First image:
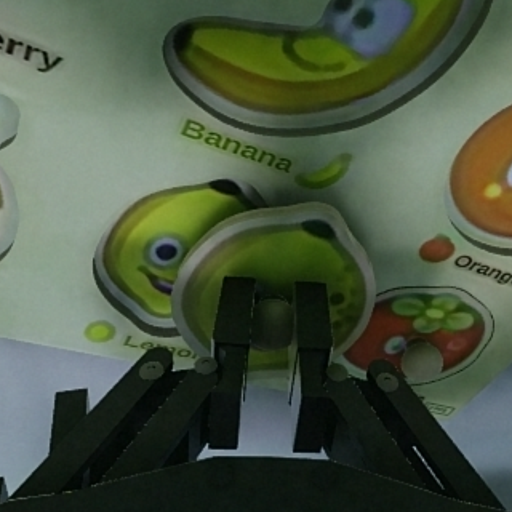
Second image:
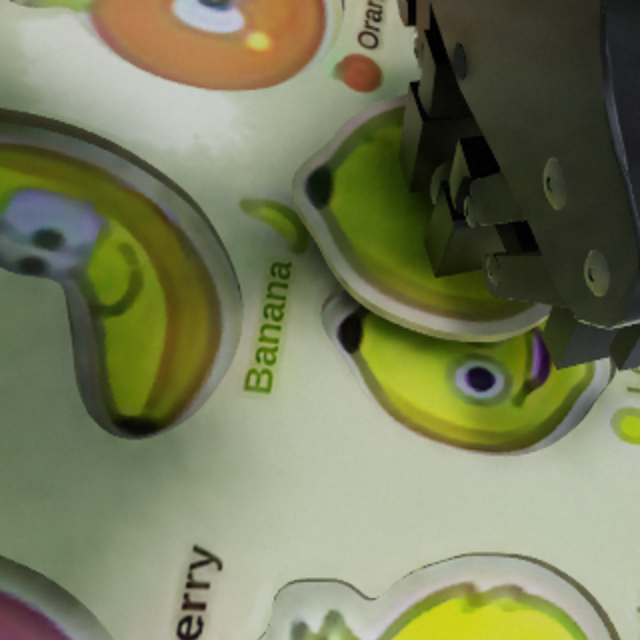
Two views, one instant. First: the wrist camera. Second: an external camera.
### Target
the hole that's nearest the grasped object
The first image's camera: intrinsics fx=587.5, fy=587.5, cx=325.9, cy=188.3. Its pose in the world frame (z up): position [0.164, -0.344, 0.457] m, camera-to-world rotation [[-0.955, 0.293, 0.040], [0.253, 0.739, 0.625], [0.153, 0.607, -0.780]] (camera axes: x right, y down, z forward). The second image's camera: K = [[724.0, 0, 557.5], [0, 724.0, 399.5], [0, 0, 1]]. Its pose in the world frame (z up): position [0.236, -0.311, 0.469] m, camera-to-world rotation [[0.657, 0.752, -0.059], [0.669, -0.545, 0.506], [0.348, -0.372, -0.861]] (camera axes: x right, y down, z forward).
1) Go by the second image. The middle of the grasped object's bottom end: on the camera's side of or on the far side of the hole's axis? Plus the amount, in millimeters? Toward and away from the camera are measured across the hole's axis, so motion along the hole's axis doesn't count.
13.6 mm to the far side
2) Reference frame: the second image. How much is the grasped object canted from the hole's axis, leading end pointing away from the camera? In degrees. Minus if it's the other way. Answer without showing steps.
9.2
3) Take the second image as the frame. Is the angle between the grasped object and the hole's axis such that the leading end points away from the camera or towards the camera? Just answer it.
away
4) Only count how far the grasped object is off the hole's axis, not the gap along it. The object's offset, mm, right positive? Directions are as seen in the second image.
-13.2 mm
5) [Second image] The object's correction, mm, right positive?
13.2 mm
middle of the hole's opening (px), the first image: (197, 267)
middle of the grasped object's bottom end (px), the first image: (274, 294)
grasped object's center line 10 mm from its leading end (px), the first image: (273, 322)
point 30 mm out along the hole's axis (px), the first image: (194, 364)
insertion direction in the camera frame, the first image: [-0.15, -0.61, 0.78]
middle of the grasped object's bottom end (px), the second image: (457, 219)
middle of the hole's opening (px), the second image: (480, 333)
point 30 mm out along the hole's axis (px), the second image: (528, 249)
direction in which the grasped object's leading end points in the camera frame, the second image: [-0.29, 0.24, 0.93]
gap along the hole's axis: 11.2 mm
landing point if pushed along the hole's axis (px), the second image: (444, 251)
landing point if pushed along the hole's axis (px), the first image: (270, 262)
